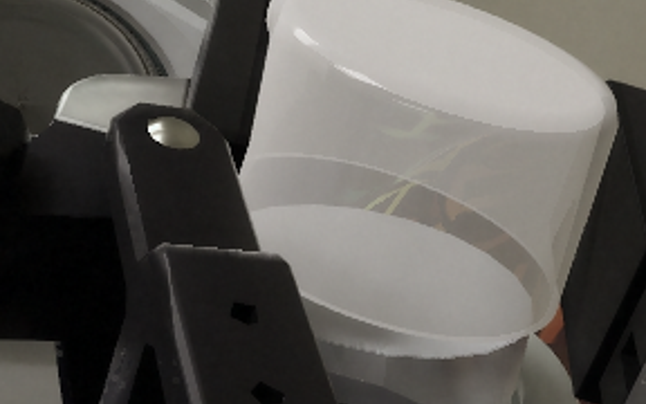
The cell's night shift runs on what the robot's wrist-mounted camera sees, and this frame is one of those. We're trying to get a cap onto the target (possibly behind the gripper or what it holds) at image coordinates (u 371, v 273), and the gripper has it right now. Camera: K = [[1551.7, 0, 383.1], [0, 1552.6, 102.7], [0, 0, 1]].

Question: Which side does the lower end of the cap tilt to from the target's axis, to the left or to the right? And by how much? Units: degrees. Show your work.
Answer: Lower end at (382, 240)
20 mm back along its center line: (433, 93)
If it were straight, that would be at (416, 88)
The difference has a component of 17.2 px to the right
At about 8.42 px/mm, that's 17.2 / 8.42 = 2.0 mm
Its rear end leans asin(2.0 / 20) = 6° that way, so its lower end points to the left
Answer: left, 6°
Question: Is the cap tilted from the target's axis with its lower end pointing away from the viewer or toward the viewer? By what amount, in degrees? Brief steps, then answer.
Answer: If it were straight, the cap would be seen about 67° from end-on
It's seen about 67° from end-on
Its rear end leans 67 - 67 = 0°
Answer: 0°
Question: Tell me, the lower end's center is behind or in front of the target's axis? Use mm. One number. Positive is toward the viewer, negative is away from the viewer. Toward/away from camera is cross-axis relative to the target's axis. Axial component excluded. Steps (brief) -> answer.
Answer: Lower end at (382, 240), target at (371, 273)
Gap along the axis ≈ 2.9 mm
Pushed straight on, it lands at (378, 261)
Its miss has a component of 13.2 px away from the viewer
Scale that way ≈ 3.35 px/mm
Offset = 13.2 / 3.35 = 3.9 mm
Answer: -3.9
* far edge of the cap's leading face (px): (397, 175)
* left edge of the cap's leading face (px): (203, 182)
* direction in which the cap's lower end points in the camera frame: [-0.30, 0.90, 0.32]
